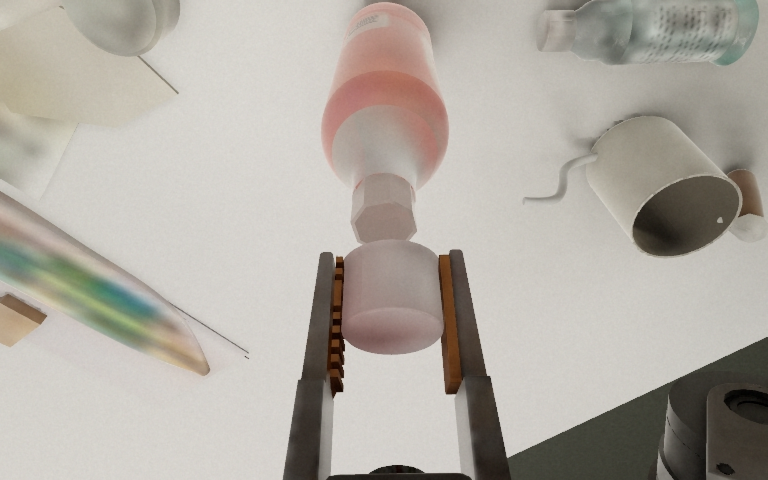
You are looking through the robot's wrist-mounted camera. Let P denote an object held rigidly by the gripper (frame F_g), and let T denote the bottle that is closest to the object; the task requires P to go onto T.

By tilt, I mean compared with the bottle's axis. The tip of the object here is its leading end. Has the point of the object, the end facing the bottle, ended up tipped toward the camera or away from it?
Toward the camera
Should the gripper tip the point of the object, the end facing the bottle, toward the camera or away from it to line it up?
Away from it
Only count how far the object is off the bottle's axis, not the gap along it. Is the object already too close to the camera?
Yes
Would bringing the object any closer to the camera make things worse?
Yes
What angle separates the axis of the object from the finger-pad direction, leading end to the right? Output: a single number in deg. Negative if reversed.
0
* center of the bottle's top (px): [383, 226]
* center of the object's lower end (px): [391, 270]
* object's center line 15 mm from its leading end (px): [392, 311]
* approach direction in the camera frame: [0.00, -0.62, 0.78]
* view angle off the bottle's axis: 37 deg
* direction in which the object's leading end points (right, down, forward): [-0.01, -0.79, 0.61]
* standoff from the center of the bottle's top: 25.8 mm
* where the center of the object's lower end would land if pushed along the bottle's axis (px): [390, 221]
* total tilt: 14 deg
